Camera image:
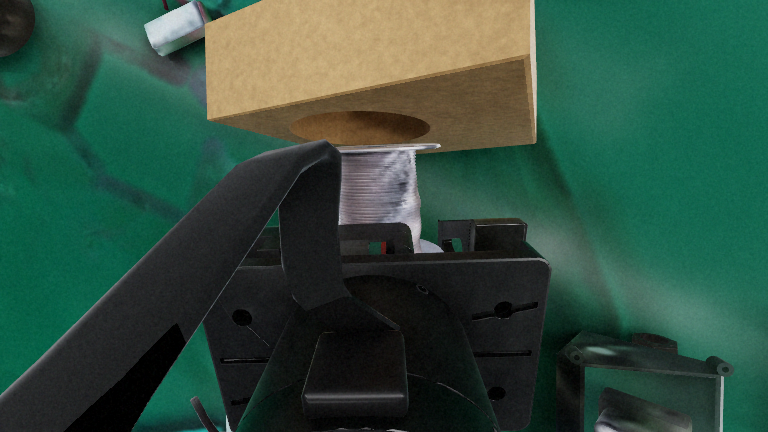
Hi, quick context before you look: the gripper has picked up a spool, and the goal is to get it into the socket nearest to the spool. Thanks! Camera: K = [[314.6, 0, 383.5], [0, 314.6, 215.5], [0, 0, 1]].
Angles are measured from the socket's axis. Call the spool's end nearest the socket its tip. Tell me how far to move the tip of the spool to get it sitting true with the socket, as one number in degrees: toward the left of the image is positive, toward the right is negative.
-2°
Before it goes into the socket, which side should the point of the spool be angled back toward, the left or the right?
It should be angled back toward the right.
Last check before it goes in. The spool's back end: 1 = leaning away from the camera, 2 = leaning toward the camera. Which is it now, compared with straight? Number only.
1
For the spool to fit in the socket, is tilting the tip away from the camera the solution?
Yes
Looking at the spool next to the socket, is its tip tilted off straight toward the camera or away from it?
Its tip is tilted off toward the camera.
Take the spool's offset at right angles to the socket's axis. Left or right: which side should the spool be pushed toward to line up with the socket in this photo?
left
